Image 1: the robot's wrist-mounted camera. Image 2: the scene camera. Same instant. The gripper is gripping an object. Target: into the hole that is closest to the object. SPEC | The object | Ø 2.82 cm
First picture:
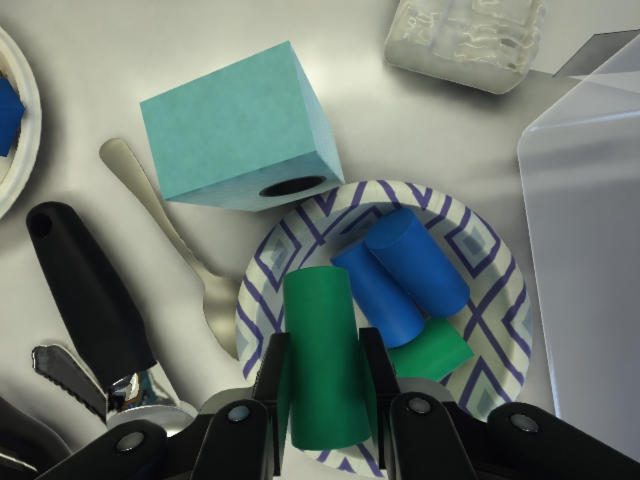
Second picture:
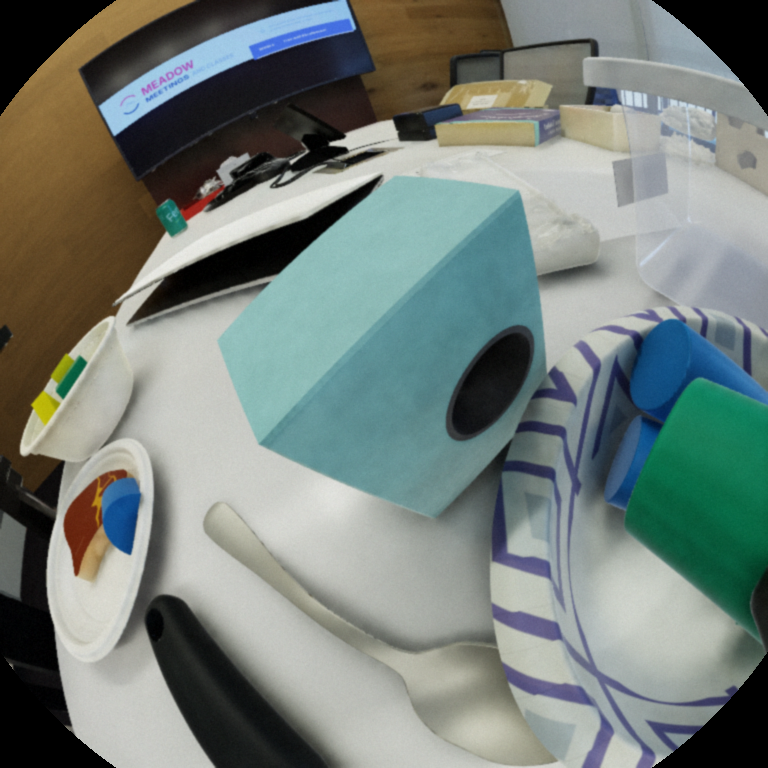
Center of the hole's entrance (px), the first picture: (293, 187)
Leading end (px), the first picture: (315, 276)
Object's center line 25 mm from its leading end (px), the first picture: (321, 337)
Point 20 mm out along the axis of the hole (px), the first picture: (303, 227)
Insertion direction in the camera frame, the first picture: [-0.24, -0.97, 0.01]
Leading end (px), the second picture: (670, 458)
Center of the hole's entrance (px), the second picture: (494, 386)
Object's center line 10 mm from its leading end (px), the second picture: (716, 485)
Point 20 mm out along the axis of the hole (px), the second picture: (559, 433)
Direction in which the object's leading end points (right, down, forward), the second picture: [-0.32, -0.31, 0.90]
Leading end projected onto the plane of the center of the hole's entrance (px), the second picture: (494, 339)
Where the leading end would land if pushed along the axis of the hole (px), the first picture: (291, 179)
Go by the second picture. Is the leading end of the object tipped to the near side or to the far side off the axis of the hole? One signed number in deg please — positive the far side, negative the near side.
22
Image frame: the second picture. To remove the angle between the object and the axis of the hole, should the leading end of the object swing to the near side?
Yes
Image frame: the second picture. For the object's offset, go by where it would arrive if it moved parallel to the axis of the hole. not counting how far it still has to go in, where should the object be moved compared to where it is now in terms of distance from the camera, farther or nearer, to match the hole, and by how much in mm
farther, 13 mm
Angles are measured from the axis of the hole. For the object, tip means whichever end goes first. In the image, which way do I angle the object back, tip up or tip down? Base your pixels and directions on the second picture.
Tip up
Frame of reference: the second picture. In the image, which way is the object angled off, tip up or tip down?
Tip down
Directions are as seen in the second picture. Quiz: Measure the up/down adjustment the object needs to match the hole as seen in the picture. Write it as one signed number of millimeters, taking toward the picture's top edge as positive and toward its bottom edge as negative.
-9 mm
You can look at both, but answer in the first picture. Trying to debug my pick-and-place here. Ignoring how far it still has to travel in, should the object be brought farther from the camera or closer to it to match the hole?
Farther
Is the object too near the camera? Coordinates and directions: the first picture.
Yes
